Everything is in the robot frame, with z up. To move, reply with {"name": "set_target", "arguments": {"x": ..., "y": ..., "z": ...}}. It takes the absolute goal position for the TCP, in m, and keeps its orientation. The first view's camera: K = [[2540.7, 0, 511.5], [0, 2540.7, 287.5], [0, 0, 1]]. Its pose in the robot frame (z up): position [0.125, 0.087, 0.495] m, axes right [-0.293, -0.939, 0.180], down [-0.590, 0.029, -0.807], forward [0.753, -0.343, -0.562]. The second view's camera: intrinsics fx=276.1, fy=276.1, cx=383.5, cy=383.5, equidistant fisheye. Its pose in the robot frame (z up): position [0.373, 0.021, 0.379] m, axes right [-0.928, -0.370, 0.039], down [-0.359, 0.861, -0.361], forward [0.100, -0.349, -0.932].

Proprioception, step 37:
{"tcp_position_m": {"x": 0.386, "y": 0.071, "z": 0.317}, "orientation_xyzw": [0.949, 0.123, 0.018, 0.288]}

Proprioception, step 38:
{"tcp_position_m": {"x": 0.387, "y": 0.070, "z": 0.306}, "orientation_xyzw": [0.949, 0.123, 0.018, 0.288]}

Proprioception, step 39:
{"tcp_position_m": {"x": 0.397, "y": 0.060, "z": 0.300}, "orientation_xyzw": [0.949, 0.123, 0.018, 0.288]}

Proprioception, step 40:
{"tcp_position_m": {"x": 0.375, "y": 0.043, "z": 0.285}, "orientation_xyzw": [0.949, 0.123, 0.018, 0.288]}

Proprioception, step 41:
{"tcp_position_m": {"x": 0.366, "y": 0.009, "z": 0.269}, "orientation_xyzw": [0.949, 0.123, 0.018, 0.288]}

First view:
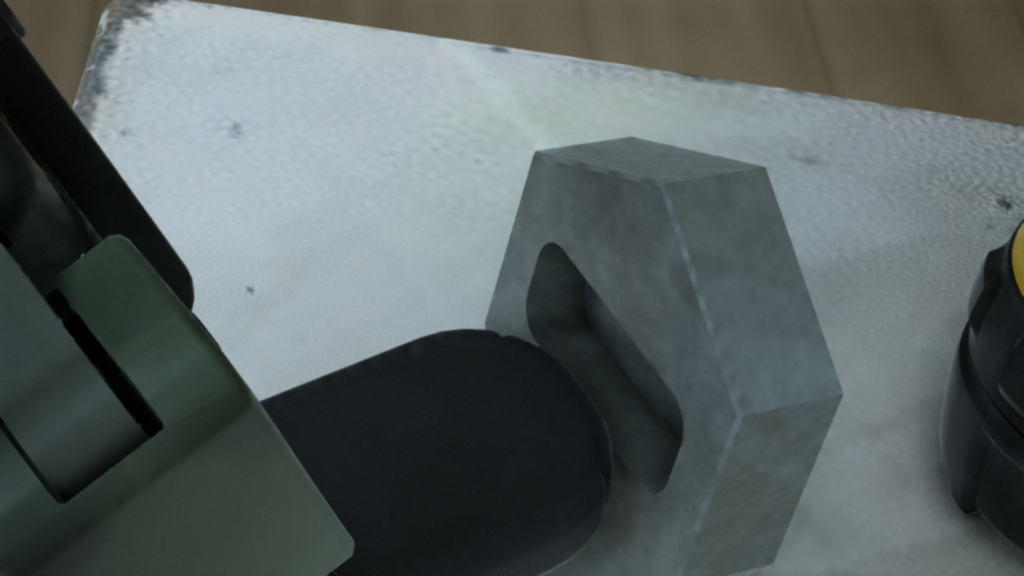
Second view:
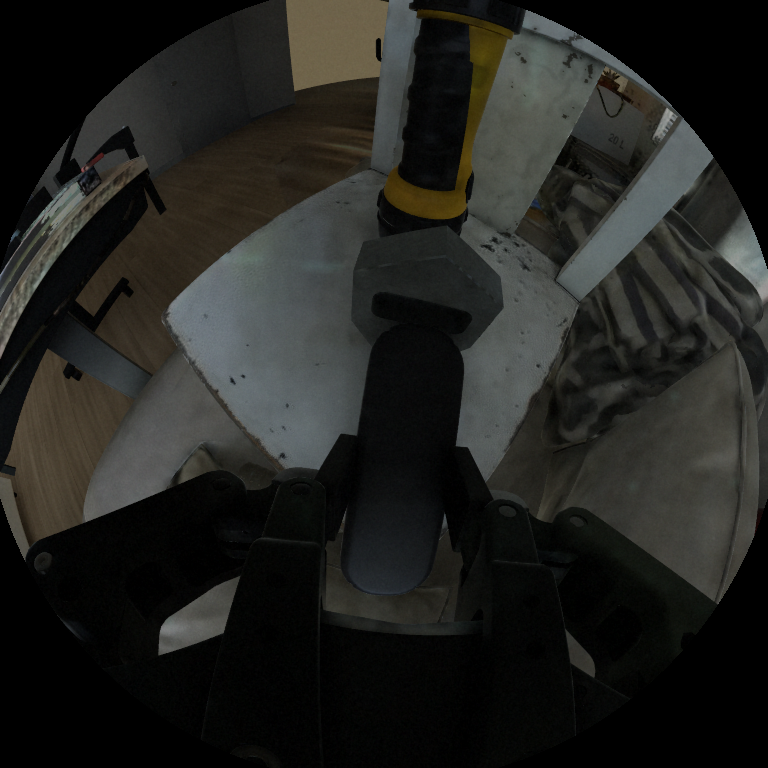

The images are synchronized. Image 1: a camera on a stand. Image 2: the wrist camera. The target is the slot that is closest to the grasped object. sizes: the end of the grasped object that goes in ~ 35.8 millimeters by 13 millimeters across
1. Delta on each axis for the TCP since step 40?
{"x": -0.009, "y": -0.034, "z": -0.016}

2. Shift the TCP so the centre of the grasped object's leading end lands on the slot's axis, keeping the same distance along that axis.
{"name": "set_target", "arguments": {"x": 0.367, "y": 0.009, "z": 0.275}}

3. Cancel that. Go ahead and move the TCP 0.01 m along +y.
{"name": "set_target", "arguments": {"x": 0.366, "y": 0.019, "z": 0.269}}
